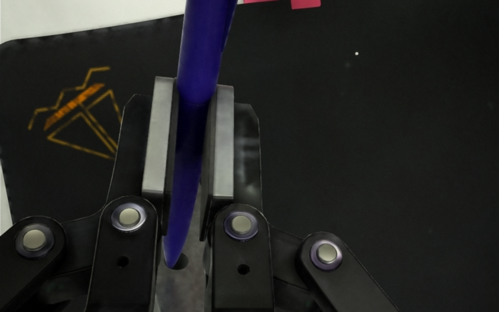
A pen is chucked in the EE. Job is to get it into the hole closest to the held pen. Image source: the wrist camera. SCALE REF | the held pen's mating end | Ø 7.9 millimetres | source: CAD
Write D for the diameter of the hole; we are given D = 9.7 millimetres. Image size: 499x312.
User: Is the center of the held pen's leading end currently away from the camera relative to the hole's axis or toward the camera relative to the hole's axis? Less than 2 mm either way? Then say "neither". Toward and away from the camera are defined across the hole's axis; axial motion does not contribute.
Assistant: toward

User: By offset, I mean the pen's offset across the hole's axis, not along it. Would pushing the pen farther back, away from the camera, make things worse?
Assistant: No

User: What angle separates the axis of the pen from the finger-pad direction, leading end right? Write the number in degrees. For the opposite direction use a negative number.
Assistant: -1

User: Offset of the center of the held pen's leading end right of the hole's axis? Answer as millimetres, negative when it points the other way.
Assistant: -1.9

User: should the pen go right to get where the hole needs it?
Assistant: yes

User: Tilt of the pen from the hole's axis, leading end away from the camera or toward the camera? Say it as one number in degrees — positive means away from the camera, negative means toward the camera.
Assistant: +13

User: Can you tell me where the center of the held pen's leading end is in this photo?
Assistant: [170, 265]

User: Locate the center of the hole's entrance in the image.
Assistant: [176, 260]

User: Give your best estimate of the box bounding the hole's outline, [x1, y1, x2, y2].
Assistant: [163, 251, 188, 269]

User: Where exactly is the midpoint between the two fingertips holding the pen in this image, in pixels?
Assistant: [193, 101]

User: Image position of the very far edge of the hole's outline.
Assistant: [177, 251]

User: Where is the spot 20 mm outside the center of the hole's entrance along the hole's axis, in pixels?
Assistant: [182, 222]

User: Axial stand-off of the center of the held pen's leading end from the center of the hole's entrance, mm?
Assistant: 3.0 mm

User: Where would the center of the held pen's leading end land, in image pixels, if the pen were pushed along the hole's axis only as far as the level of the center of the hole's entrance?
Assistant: [169, 270]
